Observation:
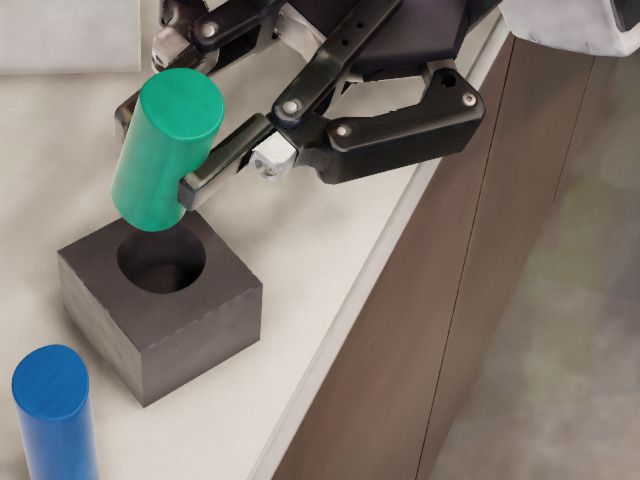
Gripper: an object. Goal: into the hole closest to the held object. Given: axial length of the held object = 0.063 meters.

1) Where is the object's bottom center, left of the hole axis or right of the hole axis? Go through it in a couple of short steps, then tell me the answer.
Bottom at [149, 197], hole at [161, 257]
Gap along the axis ≈ 33.4 mm
Pushed straight in, it lands at [151, 255]
Its miss has a component of 10.0 px left
Scale that way ≈ 2.7 px/mm
Offset = 10.0 / 2.7 = 3.7 mm
=> Left
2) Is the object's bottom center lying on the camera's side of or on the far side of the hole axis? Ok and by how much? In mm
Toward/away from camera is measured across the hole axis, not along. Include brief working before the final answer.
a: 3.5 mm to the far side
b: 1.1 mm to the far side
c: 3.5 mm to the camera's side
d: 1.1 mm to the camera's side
Bottom at [149, 197], hole at [161, 257]
Gap along the axis ≈ 33.4 mm
Pushed straight in, it lands at [151, 255]
Its miss has a component of 2.4 px away from the camera
Scale that way ≈ 2.11 px/mm
Offset = 2.4 / 2.11 = 1.1 mm
=> b
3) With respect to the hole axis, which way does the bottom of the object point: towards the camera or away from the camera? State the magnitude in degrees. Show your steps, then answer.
Bottom at [149, 197]
50 mm back along its center line: [175, 123]
If it were straight, that would be at [145, 99]
The difference has a component of 21.4 px towards the camera
At about 2.21 px/mm, that's 21.4 / 2.21 = 9.7 mm
Its top leans asin(9.7 / 50) = 11° that way, so its bottom points away from the camera
=> 11° away
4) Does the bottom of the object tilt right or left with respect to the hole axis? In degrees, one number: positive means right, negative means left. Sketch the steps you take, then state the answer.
Bottom at [149, 197]
50 mm back along its center line: [175, 123]
If it were straight, that would be at [145, 99]
The difference has a component of 29.6 px right
At about 3.07 px/mm, that's 29.6 / 3.07 = 9.6 mm
Its top leans asin(9.6 / 50) = 11° that way, so its bottom points left
=> -11
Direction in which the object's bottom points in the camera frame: [-0.27, 0.46, 0.85]
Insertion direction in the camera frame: [-0.06, 0.63, 0.78]
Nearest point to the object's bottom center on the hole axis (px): [159, 199]
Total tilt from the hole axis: 16°
